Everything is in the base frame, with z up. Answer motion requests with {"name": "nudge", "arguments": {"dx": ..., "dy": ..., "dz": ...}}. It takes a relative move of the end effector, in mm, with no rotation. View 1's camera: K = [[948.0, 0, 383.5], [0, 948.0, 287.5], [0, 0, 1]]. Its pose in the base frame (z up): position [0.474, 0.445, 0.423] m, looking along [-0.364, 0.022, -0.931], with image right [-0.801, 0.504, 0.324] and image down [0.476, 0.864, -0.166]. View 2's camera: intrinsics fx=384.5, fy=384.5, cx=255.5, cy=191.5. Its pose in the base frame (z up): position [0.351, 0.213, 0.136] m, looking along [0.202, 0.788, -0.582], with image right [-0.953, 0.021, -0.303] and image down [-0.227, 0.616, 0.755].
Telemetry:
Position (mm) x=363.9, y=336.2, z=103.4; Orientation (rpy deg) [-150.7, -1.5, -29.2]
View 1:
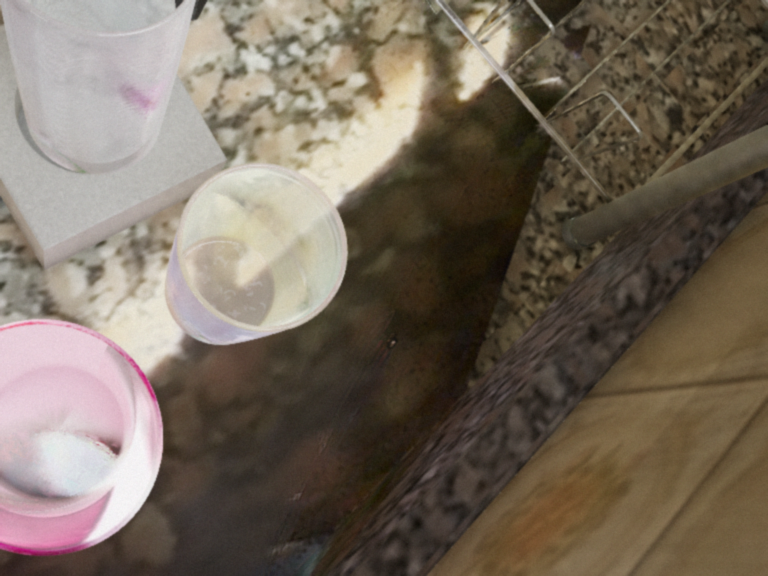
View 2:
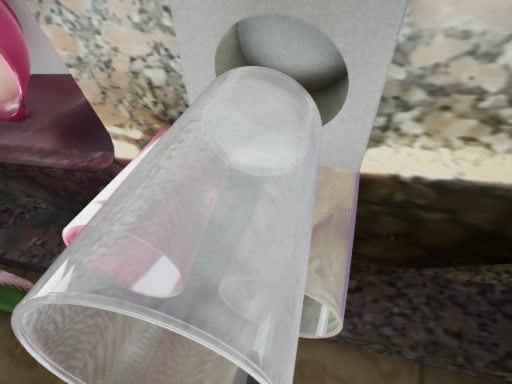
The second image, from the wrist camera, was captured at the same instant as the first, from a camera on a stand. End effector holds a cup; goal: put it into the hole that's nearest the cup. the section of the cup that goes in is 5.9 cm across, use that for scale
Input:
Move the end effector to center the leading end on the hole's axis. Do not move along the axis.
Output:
{"name": "nudge", "arguments": {"dx": -3.4, "dy": -10.8, "dz": 0.0}}
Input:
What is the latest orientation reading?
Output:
[-150.7, -1.5, -29.2]
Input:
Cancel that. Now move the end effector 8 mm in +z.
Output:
{"name": "nudge", "arguments": {"dx": 0.0, "dy": 0.0, "dz": 8.0}}
